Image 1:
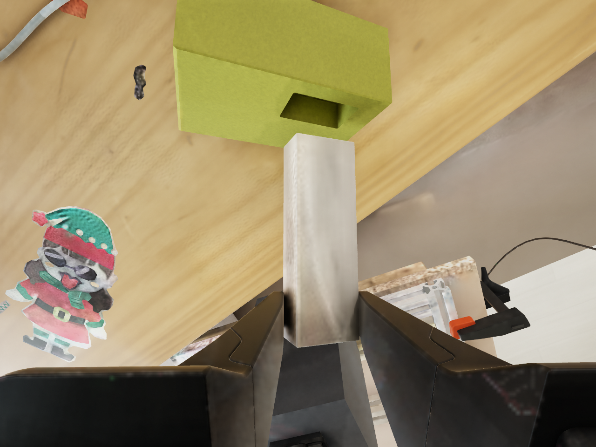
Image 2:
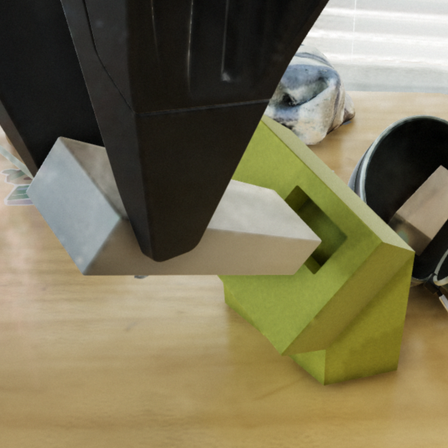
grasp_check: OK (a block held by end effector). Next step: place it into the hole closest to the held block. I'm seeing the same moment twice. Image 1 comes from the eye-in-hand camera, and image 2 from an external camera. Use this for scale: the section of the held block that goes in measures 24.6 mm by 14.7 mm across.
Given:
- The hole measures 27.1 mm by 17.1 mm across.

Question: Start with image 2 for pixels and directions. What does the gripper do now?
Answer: Tilt the block's rear end 3° toward the top of the picture, pivoting on its leading end. Shift the block 3 mm toward the top of the picture. Then push it straight in.
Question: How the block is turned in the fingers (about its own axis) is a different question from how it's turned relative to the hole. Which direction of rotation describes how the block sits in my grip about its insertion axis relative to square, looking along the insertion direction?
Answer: Clockwise
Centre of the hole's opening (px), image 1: (318, 112)
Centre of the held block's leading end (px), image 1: (318, 144)
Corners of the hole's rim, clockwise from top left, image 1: (293, 92), (359, 108), (338, 128), (279, 116)
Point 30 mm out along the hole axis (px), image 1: (318, 185)
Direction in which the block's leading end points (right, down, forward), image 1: [0.00, -0.99, 0.12]
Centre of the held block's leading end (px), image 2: (283, 232)
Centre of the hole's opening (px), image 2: (305, 229)
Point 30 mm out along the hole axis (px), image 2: (253, 215)
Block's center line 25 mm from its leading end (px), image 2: (234, 225)
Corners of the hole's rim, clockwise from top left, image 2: (296, 184), (348, 236), (314, 275), (266, 221)
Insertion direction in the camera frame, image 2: [0.43, 0.08, 0.90]
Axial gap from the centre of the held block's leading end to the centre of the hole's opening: 12 mm
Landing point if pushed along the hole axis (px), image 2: (303, 236)
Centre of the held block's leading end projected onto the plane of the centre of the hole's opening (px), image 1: (318, 116)
